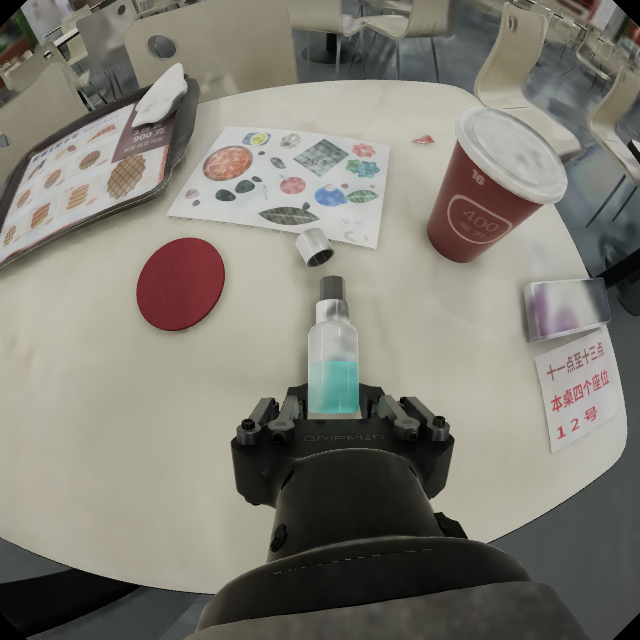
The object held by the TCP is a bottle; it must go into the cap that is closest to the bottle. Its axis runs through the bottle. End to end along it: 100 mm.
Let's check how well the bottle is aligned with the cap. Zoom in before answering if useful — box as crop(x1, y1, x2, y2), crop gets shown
crop(260, 190, 440, 370)
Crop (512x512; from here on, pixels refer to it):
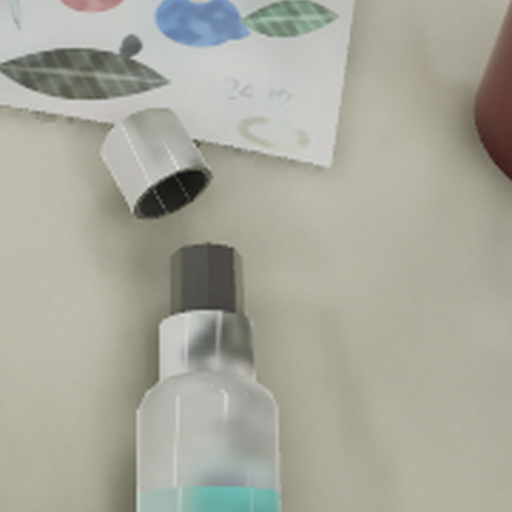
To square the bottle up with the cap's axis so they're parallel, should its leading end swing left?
yes
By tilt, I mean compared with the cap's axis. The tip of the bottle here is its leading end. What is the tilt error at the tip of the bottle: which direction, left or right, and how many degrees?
Right, 27°
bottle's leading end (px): (206, 257)
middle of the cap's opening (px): (173, 193)
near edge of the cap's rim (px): (165, 179)
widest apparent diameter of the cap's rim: 76 px
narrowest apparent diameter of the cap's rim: 31 px
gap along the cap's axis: 21 mm
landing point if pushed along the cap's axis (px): (170, 195)
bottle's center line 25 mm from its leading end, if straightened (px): (250, 334)
